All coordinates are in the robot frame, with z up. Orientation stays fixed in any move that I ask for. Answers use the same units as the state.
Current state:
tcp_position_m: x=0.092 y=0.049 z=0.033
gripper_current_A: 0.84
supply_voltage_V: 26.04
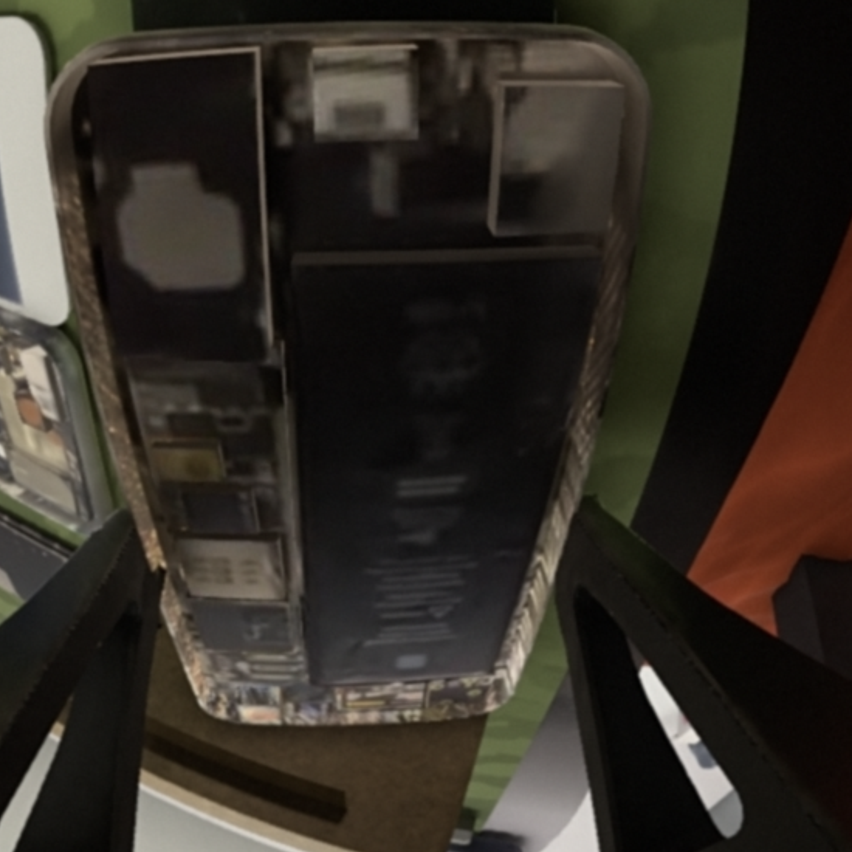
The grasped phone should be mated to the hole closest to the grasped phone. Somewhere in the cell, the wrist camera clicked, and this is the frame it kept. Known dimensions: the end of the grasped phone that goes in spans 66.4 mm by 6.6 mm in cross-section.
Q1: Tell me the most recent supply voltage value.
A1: 26.04 V
